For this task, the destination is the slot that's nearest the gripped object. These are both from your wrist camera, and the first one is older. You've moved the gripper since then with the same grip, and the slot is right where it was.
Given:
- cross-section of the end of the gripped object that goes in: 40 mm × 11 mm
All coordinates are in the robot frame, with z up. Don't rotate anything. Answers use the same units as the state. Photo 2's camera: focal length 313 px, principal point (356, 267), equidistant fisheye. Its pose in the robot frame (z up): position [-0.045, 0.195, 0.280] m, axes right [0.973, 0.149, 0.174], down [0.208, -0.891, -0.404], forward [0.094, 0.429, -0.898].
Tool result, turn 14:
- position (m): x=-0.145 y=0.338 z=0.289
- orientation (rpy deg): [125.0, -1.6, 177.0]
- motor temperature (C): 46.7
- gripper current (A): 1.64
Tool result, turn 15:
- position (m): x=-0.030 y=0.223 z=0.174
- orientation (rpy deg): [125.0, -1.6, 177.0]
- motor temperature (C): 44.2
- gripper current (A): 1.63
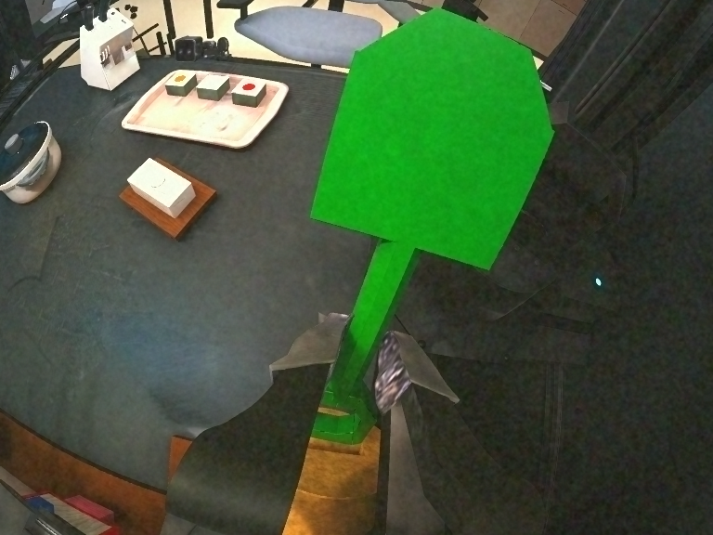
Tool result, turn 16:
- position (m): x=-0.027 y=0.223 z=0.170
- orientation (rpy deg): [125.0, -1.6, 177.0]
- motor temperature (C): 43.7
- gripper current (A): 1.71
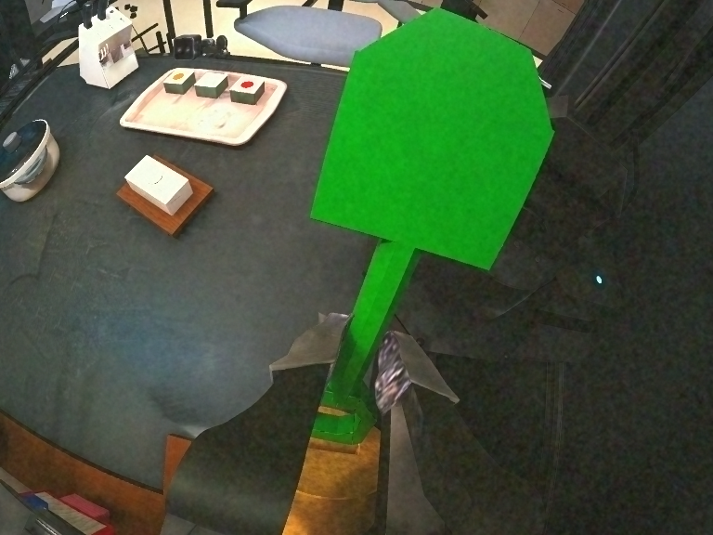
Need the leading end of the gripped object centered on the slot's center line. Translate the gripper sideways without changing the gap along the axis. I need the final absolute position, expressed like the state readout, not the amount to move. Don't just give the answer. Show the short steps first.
Now at x=-0.027 y=0.223 z=0.170
Move by x=0.003 y=0.002 z=-0.004
x: -0.027 + 0.003 = -0.024
y: 0.223 + 0.002 = 0.225
z: 0.170 - 0.004 = 0.166
Final answer: x=-0.024 y=0.225 z=0.166
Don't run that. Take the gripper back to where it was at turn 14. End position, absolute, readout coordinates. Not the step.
x=-0.145 y=0.338 z=0.289
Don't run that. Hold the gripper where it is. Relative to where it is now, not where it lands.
x=0.000 y=0.000 z=0.000
